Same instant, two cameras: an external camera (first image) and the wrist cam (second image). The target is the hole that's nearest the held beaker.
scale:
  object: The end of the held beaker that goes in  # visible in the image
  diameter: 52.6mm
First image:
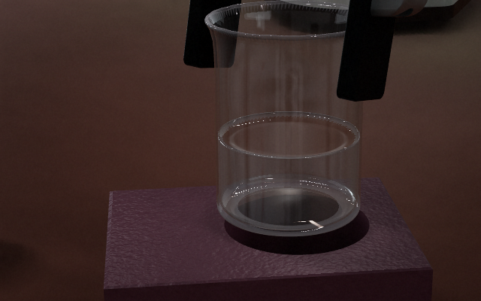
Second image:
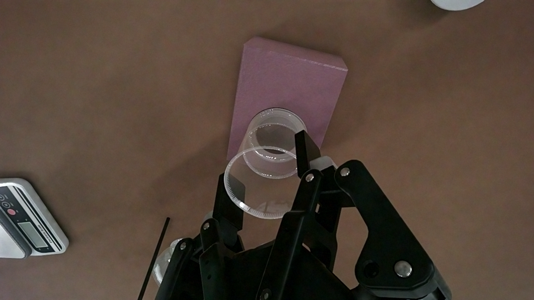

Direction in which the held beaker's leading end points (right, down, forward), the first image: [0.01, 0.94, 0.33]
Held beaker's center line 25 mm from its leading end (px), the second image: (274, 149)
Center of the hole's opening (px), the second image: (276, 135)
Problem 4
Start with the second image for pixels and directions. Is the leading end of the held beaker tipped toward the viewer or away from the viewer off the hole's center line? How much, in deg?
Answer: Toward, 0.6°
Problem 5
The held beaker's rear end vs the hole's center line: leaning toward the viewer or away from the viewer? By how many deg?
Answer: Away, 0.6°
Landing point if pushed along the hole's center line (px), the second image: (277, 132)
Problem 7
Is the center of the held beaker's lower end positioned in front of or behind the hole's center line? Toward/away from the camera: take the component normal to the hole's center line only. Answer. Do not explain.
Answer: In front
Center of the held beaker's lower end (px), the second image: (277, 135)
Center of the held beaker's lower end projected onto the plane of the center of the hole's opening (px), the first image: (288, 222)
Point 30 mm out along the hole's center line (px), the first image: (296, 146)
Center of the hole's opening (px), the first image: (296, 222)
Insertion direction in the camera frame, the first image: [0.02, 0.94, 0.35]
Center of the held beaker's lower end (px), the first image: (288, 209)
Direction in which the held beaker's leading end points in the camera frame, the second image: [0.12, -0.51, 0.85]
